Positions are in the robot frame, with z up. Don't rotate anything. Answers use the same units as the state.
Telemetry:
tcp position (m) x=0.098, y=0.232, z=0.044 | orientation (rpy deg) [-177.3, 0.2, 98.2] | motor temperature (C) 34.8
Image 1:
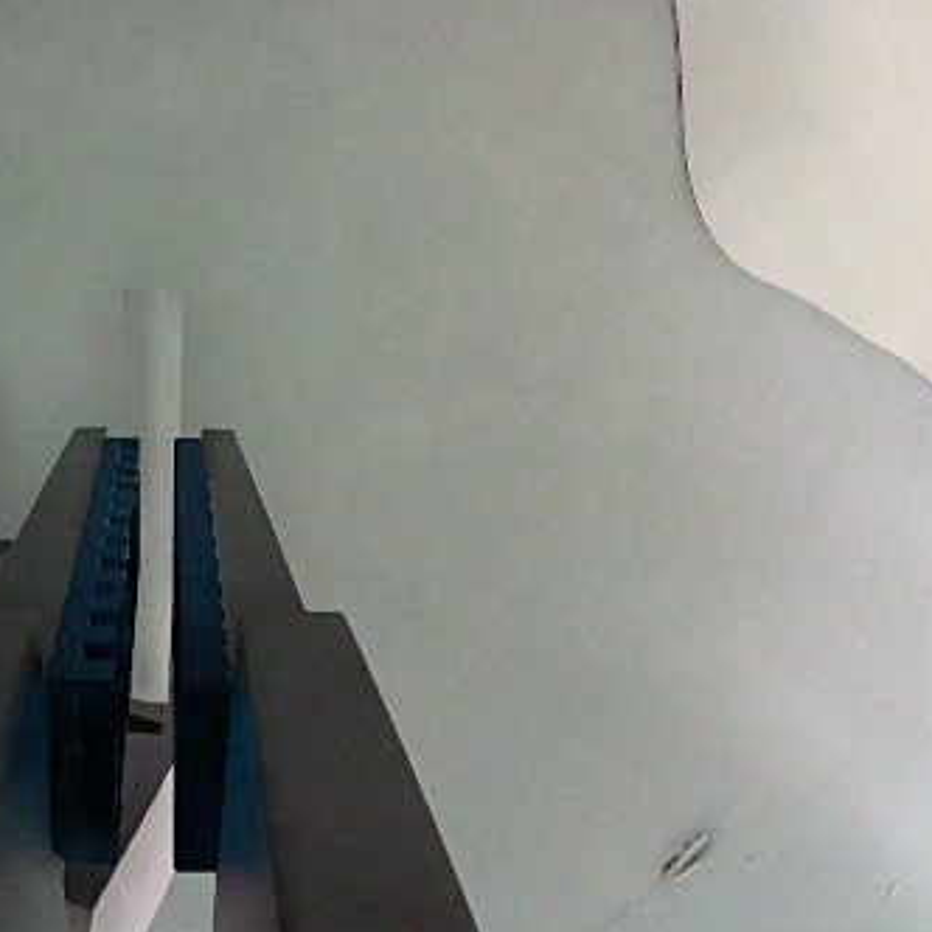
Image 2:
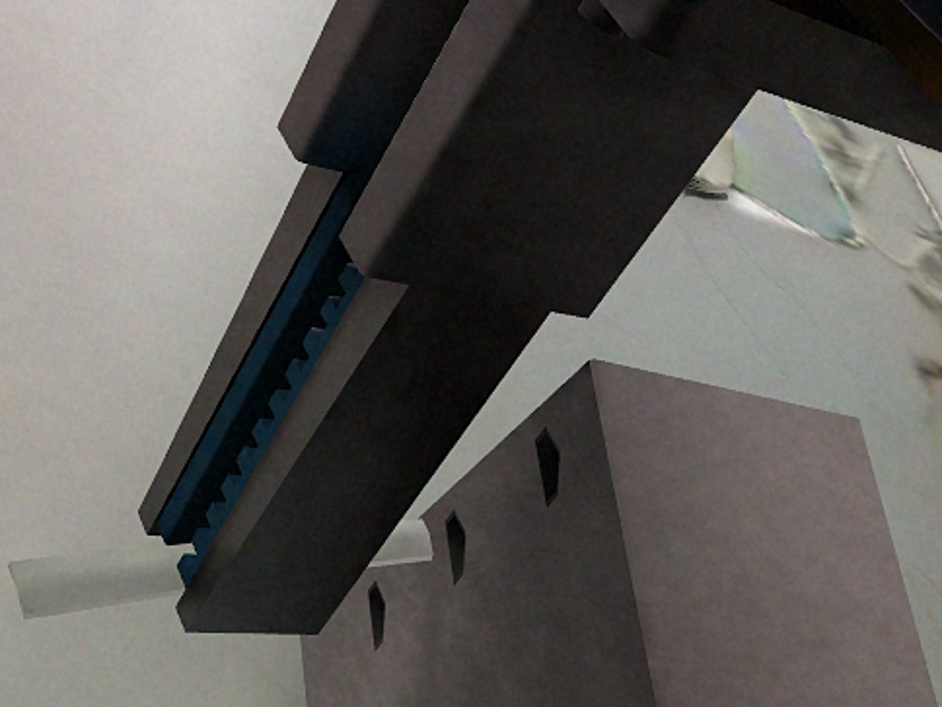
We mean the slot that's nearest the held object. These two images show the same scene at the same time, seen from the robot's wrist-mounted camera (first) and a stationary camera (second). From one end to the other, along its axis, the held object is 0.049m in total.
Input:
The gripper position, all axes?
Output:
x=0.098, y=0.232, z=0.044
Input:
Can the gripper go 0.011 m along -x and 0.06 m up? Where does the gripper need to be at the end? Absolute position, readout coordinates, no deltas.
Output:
x=0.087, y=0.232, z=0.104
